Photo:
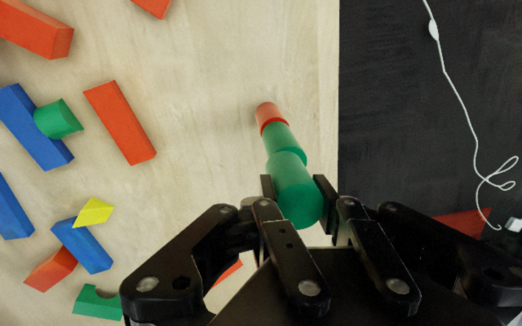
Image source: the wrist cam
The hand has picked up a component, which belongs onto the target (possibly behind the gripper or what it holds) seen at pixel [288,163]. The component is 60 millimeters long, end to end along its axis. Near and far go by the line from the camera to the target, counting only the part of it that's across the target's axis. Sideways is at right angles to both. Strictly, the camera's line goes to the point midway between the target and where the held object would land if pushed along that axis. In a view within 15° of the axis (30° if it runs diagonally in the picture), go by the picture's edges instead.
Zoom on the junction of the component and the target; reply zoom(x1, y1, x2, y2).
zoom(200, 110, 350, 260)
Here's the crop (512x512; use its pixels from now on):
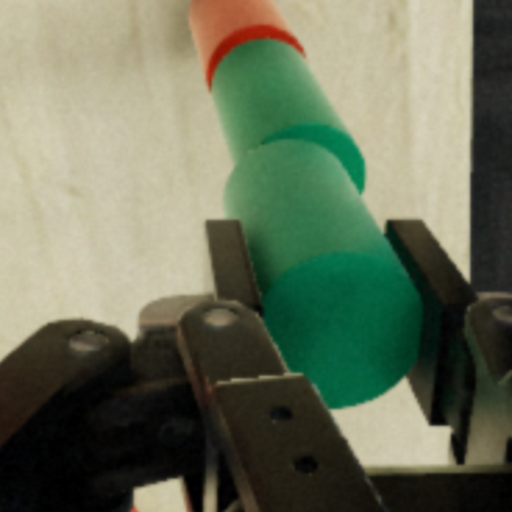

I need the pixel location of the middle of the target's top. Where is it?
(304, 182)

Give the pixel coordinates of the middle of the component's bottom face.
(286, 200)

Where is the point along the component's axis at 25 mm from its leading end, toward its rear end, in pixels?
(304, 246)

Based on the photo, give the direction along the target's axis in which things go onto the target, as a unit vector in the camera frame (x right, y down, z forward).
[-0.11, -0.46, 0.88]

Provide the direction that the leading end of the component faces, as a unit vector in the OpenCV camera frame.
[-0.06, -0.35, 0.93]

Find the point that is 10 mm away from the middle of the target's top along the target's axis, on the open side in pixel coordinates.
(313, 203)

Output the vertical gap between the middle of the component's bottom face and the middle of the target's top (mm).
4

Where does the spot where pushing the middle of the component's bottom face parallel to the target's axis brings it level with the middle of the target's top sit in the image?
(283, 192)

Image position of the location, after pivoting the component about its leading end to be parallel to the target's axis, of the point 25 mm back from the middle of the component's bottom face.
(309, 259)

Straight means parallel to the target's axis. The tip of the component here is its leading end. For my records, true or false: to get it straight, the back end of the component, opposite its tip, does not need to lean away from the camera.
False

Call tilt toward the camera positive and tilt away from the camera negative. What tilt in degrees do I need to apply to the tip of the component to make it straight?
+7°
